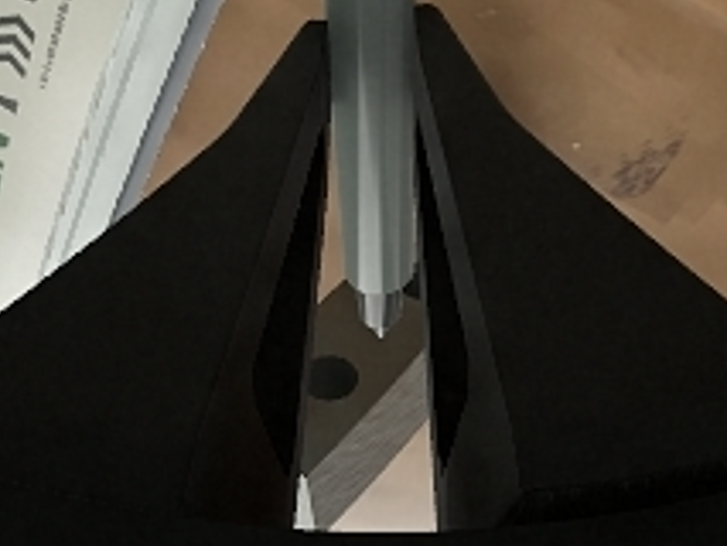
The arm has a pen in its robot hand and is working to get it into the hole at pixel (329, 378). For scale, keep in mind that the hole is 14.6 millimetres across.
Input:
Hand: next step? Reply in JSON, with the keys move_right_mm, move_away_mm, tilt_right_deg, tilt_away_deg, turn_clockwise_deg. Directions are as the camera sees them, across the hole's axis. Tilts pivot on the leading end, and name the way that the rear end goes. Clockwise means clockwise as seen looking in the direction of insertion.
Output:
{"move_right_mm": -12.0, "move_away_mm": 14.5, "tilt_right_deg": 1, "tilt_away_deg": 0, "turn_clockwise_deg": 0}
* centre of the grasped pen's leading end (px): (380, 334)
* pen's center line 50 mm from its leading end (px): (375, 176)
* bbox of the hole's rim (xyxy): [300, 355, 359, 401]
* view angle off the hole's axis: 30 degrees
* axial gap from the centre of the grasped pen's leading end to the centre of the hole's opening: 44 mm
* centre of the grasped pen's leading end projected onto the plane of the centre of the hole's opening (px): (379, 422)
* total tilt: 1 degree
